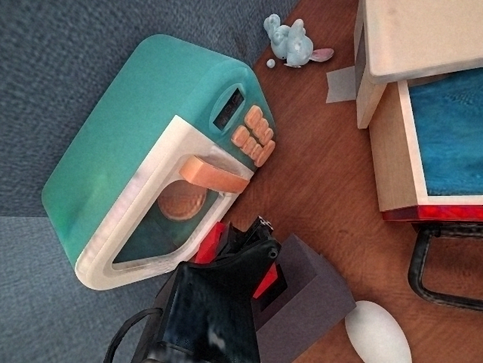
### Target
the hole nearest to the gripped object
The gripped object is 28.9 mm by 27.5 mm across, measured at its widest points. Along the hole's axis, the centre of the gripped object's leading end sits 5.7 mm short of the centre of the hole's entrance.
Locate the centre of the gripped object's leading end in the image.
(265,274)
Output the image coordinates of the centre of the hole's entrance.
(270,286)
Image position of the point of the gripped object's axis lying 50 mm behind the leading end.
(216,248)
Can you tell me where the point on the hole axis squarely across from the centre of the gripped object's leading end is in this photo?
(265,282)
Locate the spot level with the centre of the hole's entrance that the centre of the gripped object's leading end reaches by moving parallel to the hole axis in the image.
(269,278)
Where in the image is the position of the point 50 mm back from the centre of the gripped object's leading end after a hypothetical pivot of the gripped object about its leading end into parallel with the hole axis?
(220,240)
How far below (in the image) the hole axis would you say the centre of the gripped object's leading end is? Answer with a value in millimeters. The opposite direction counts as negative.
-4.4
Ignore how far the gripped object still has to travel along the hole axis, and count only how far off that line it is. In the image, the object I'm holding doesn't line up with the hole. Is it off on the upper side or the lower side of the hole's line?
upper
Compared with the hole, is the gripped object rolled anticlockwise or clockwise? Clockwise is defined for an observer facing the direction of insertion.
Clockwise
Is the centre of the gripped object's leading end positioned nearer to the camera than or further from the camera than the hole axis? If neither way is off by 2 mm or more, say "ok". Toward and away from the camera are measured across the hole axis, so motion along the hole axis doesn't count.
Further
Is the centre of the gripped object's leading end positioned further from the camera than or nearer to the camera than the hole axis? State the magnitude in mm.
Further, 7.0 mm
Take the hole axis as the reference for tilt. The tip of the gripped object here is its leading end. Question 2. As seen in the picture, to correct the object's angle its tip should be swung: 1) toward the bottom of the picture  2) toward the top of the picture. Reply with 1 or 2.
1
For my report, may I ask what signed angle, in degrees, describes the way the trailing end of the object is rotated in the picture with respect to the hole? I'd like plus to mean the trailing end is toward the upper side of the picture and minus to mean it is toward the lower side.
-8°
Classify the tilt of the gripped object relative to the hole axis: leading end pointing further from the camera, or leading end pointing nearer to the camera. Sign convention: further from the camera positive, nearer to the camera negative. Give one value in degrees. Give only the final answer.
0
